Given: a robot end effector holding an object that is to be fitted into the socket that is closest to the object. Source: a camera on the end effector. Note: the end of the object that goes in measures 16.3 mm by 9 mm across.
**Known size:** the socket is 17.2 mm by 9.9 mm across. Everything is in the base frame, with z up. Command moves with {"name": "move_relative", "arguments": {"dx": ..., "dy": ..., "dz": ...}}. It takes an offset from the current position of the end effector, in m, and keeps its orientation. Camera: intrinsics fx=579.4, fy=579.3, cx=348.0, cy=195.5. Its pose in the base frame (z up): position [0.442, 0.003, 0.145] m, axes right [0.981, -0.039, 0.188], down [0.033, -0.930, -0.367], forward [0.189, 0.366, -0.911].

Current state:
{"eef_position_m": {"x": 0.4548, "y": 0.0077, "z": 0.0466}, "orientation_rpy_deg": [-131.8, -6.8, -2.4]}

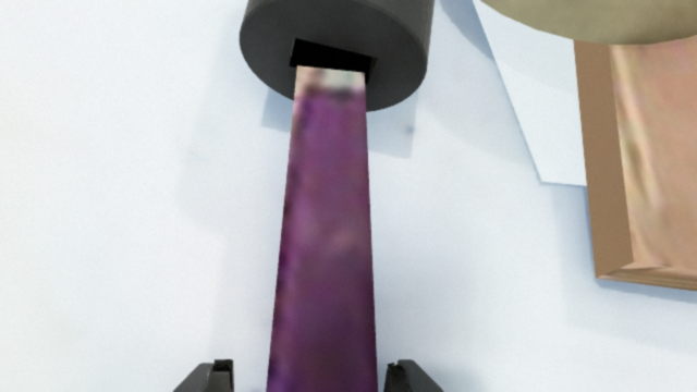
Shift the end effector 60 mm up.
{"name": "move_relative", "arguments": {"dx": 0.0000, "dy": 0.0000, "dz": 0.0600}}
